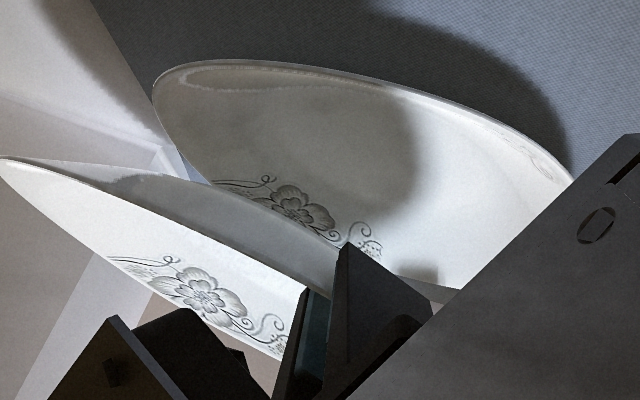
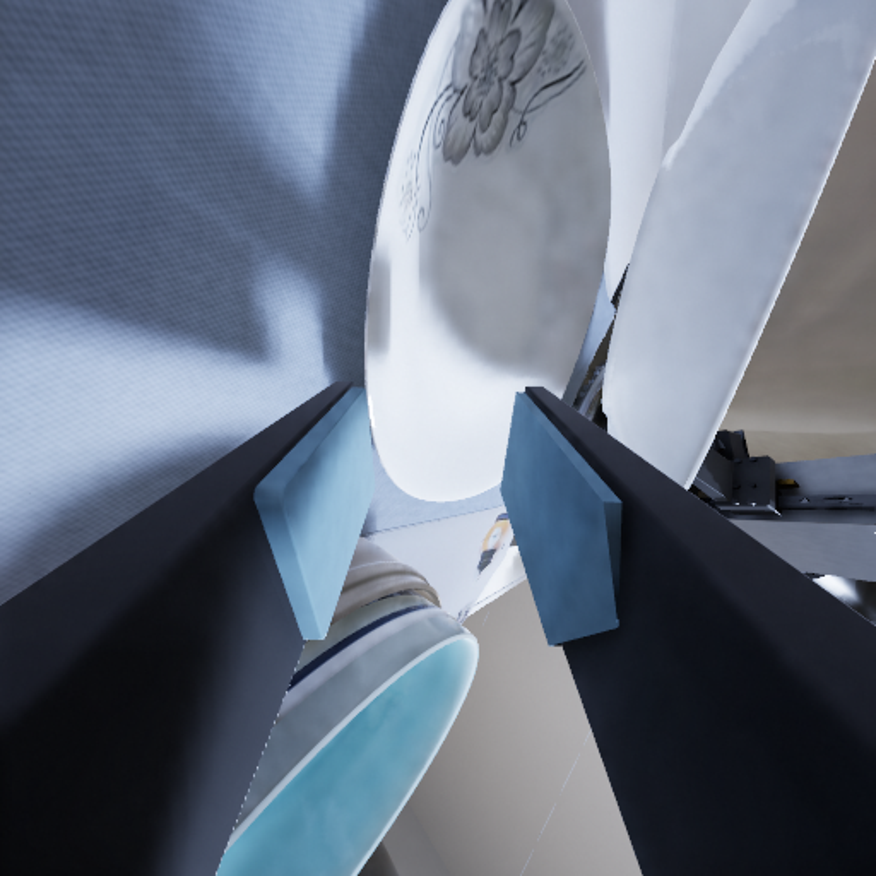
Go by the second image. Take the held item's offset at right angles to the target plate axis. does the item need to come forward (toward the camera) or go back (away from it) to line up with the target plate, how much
forward, 27 mm
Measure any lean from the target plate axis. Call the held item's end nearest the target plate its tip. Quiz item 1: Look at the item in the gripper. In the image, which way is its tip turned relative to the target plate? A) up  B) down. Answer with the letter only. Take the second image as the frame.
B
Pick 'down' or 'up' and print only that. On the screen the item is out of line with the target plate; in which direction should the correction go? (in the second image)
down
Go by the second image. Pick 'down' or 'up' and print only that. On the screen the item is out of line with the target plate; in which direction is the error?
up
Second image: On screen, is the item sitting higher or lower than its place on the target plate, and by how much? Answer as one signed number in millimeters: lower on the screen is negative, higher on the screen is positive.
+18 mm
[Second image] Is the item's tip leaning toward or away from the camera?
It's leaning toward the camera.
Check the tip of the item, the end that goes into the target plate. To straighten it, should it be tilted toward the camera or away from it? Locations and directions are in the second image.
Away from it
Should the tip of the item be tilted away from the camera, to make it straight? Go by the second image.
Yes
